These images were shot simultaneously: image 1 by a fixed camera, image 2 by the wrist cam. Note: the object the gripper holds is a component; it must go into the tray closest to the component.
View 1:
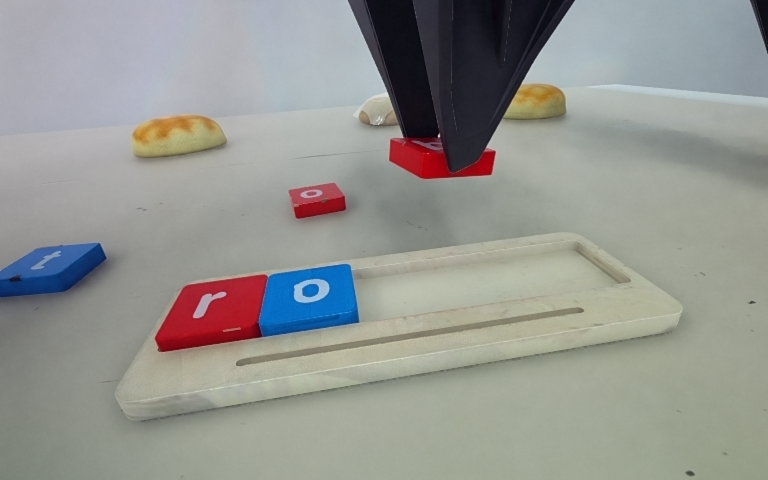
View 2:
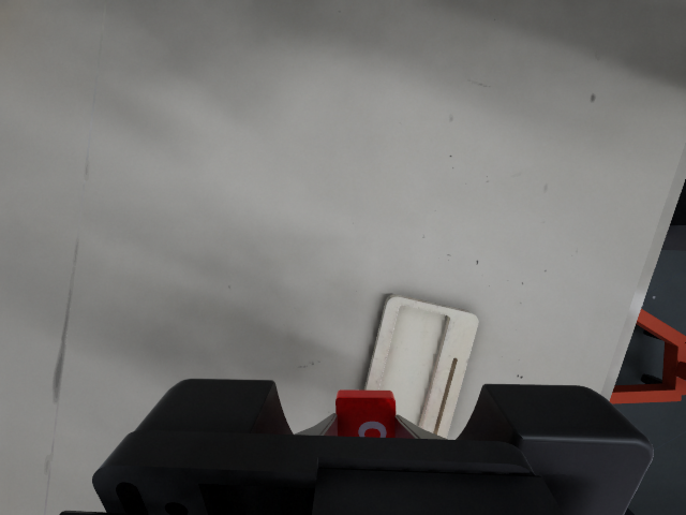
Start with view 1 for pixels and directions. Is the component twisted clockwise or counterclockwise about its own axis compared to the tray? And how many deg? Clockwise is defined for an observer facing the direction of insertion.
counterclockwise, 14°

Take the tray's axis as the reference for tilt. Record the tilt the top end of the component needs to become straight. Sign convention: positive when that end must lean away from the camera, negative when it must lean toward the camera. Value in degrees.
-4°

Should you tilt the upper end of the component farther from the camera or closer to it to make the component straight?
closer

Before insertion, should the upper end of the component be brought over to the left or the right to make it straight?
left

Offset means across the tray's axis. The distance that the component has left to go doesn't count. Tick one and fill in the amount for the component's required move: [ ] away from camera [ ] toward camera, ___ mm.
Toward camera, 24 mm

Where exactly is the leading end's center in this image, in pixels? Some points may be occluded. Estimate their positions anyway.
(438, 167)

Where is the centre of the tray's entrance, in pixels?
(477, 275)

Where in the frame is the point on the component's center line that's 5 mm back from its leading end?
(439, 155)

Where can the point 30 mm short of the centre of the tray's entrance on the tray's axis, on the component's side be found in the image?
(482, 202)

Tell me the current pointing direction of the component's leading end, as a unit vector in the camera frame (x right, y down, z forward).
[-0.05, 0.91, 0.41]

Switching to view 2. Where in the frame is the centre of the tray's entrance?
(406, 382)

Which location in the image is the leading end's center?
(365, 419)

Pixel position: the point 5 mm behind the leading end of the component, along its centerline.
(365, 424)

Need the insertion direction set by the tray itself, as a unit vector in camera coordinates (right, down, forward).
[0.06, -0.08, 0.99]

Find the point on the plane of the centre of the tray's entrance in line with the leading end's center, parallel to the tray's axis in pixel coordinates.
(364, 383)

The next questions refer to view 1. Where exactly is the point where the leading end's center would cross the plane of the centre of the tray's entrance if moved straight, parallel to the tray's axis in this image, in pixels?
(438, 245)
